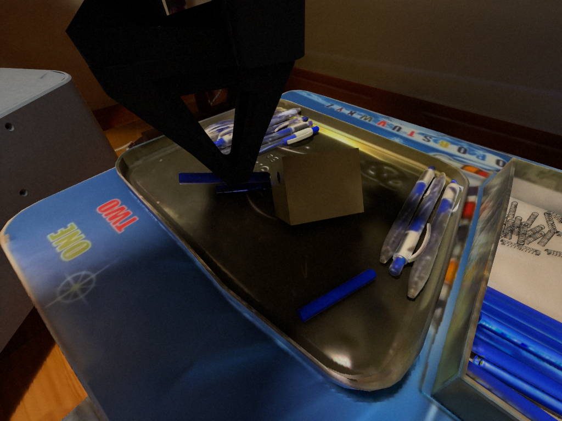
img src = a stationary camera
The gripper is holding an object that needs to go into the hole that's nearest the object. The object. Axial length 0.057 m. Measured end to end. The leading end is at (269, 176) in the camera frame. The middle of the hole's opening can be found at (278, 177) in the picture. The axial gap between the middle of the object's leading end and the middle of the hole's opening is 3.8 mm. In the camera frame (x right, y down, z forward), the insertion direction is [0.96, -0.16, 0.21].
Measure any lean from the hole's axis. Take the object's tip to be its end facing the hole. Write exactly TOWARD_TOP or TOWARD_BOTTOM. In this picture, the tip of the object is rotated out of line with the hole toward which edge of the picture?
TOWARD_BOTTOM
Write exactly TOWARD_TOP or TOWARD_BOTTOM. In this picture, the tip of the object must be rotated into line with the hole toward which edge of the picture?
TOWARD_TOP
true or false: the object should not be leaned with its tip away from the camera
true
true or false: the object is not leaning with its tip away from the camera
false
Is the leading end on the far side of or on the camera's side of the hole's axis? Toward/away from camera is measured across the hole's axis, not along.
Far side
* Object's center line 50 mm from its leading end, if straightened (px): (193, 187)
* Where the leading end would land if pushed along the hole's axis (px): (275, 176)
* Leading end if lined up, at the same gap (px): (273, 178)
